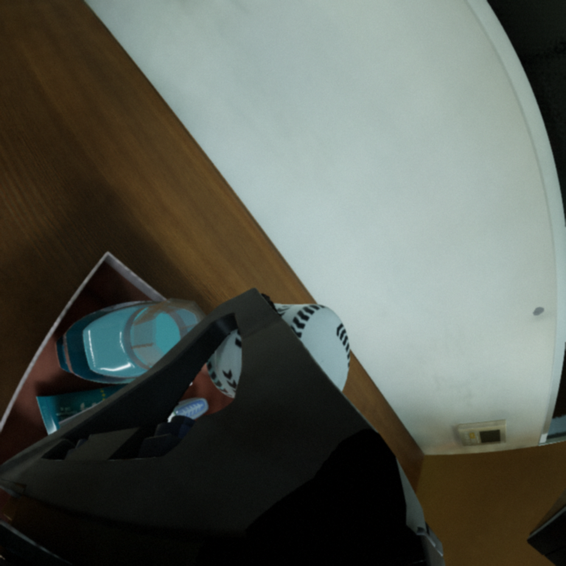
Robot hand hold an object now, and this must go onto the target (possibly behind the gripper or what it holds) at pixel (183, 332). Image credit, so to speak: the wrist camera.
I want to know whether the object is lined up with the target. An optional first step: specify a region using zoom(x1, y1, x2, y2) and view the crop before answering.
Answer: zoom(50, 190, 350, 490)
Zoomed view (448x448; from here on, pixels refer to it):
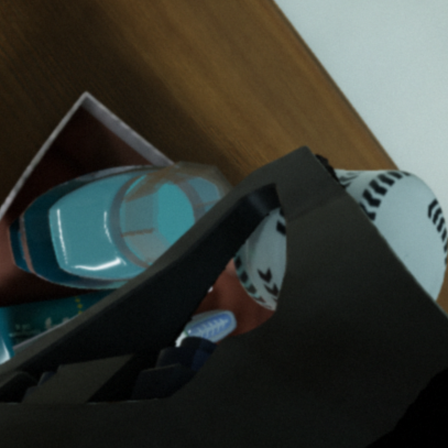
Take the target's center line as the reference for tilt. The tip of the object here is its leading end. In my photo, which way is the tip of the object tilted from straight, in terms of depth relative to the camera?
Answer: Away from the camera
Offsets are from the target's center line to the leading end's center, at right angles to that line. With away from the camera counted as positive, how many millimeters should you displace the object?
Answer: -13.7 mm
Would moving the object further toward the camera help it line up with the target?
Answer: Yes
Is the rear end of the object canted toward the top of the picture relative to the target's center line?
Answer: no
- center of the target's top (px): (198, 212)
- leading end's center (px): (289, 242)
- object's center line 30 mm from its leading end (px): (390, 253)
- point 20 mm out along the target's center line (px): (243, 203)
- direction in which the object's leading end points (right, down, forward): [-0.72, 0.10, 0.69]
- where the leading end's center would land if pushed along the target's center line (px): (249, 245)
